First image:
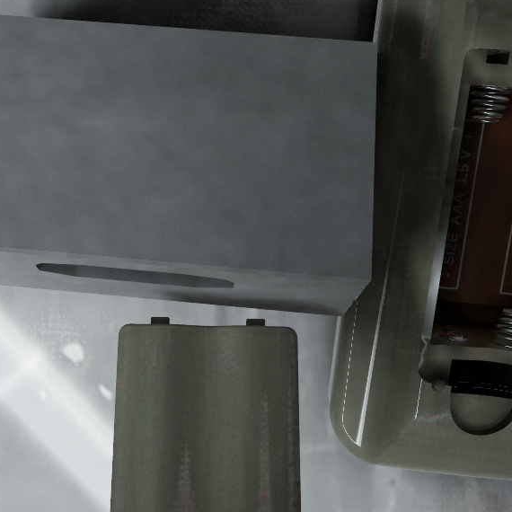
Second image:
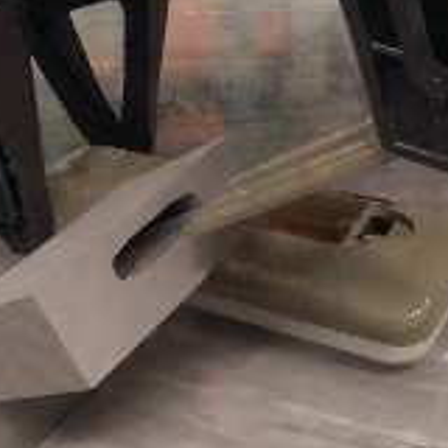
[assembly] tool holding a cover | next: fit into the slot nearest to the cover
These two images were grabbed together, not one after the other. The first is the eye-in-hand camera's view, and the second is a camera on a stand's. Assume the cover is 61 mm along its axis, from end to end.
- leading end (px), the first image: [207, 316]

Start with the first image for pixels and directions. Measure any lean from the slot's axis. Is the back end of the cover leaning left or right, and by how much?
Right, 4.4°

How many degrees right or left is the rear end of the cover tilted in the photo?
4.4° right.

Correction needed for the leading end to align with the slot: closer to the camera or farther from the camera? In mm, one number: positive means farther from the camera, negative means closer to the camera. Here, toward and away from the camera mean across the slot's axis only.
-1

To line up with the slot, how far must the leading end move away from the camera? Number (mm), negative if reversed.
-1
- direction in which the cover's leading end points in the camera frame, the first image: [0.02, -0.96, 0.28]
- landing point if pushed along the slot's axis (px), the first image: [210, 285]
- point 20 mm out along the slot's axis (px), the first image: [116, 421]

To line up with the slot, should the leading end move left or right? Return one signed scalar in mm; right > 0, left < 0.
-11

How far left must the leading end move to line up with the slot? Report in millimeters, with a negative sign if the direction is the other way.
11
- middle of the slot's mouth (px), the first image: [134, 275]
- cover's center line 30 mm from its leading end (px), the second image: [340, 154]
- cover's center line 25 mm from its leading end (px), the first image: [205, 506]
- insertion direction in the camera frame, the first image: [0.10, -0.95, 0.30]
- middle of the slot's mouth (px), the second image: [159, 234]
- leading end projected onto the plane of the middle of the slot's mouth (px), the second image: [193, 213]
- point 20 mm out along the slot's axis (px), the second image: [237, 204]

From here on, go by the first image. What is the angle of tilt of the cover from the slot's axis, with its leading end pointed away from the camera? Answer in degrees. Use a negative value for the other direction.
-0.9

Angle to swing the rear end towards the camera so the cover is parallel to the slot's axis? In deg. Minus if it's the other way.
0.9
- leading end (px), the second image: [209, 207]

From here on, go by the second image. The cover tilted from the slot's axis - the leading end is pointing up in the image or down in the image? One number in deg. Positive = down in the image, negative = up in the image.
0.1
